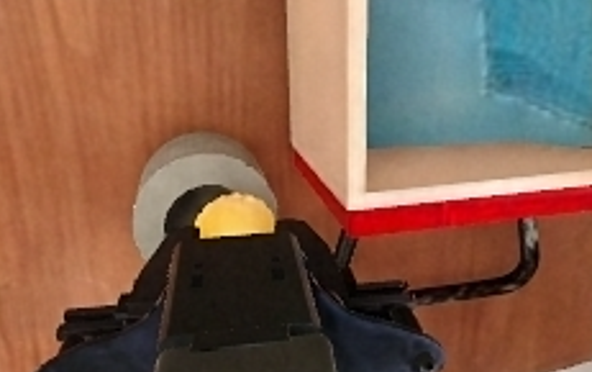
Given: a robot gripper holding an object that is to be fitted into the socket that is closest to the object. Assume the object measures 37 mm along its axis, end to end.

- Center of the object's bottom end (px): [234, 227]
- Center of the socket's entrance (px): [207, 223]
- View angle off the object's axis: 27 degrees
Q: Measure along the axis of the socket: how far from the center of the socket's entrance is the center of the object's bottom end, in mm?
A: Unclear from this far: about 0 to 11 mm. A closer look would help.
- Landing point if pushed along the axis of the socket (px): [234, 225]
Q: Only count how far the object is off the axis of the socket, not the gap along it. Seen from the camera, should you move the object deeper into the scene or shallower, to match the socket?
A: Shallower
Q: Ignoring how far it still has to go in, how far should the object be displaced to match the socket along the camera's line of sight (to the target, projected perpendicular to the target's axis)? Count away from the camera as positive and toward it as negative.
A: -2.8 mm
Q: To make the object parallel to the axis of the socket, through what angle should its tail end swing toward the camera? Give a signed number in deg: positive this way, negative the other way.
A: +4
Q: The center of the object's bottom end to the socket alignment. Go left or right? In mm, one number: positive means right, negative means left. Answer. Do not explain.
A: -10.2
